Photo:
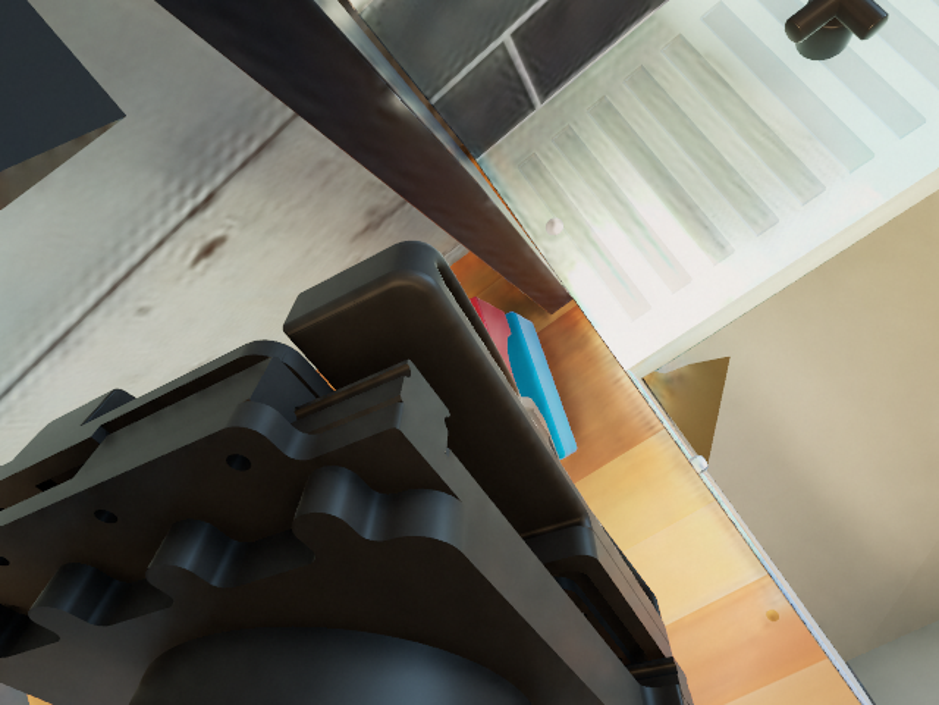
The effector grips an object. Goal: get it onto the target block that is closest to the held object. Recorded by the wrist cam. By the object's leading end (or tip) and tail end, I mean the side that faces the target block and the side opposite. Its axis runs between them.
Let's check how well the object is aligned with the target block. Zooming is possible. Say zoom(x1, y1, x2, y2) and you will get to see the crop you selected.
zoom(380, 260, 710, 590)
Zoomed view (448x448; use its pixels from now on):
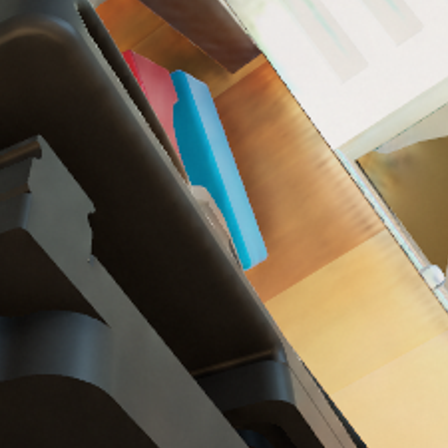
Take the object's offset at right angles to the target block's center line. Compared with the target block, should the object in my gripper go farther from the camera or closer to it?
It should go closer to the camera.
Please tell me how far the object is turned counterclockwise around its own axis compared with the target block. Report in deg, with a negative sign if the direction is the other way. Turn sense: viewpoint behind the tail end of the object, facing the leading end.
0.9
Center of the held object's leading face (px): (155, 191)
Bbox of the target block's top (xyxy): [87, 67, 251, 300]
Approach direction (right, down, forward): [0.36, 0.09, 0.93]
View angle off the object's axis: 19.4°
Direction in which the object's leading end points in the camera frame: [0.38, 0.10, 0.92]
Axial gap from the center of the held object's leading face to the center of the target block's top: 2.2 mm
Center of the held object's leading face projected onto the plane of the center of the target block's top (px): (157, 191)
